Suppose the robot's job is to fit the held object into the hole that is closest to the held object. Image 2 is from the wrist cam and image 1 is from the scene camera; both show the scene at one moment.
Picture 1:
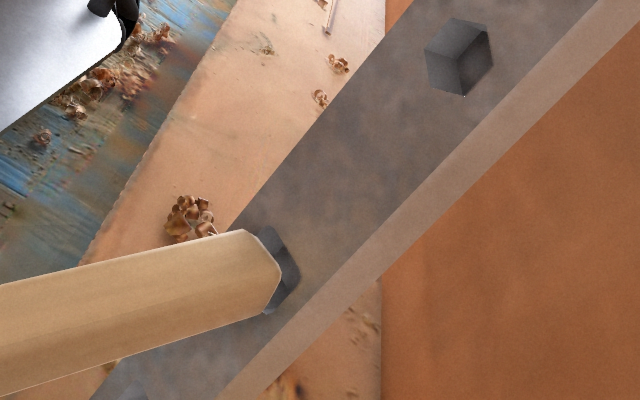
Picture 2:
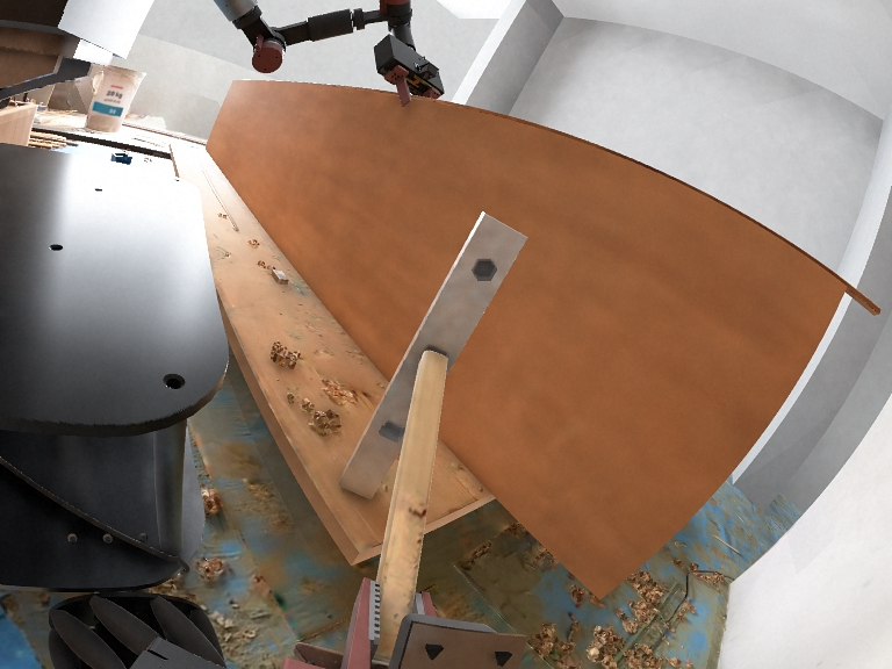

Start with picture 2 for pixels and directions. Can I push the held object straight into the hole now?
Not yet. Swing the held object's rear end 11.7° toward the camera, pivoting on its leading end. Twist it 6.1° clockwise, as seen from its rear end. Then push it straight in.

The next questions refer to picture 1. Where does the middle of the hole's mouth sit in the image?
(267, 269)

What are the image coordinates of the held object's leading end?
(258, 269)

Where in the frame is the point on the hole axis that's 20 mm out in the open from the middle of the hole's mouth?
(214, 274)

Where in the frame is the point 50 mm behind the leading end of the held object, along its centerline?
(89, 316)

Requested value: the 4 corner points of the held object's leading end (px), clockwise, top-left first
(251, 226), (287, 272), (265, 312), (232, 266)

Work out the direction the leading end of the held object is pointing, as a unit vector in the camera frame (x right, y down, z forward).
[0.72, -0.15, 0.68]

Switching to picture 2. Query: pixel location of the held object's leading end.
(433, 360)

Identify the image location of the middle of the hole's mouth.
(433, 358)

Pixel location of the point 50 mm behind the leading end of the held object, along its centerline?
(426, 403)

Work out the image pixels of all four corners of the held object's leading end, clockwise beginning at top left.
(426, 347), (448, 355), (440, 371), (419, 364)

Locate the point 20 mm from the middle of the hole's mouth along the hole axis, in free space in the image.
(432, 369)

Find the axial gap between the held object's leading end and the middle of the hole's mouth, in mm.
3.7 mm

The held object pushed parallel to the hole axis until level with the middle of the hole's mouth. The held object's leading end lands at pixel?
(433, 358)

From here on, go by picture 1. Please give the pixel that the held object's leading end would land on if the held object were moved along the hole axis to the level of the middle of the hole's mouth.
(267, 268)

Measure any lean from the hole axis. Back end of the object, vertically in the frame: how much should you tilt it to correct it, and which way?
8.7°, up

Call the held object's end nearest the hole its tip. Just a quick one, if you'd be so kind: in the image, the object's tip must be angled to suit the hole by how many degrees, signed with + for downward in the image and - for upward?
+8.7°
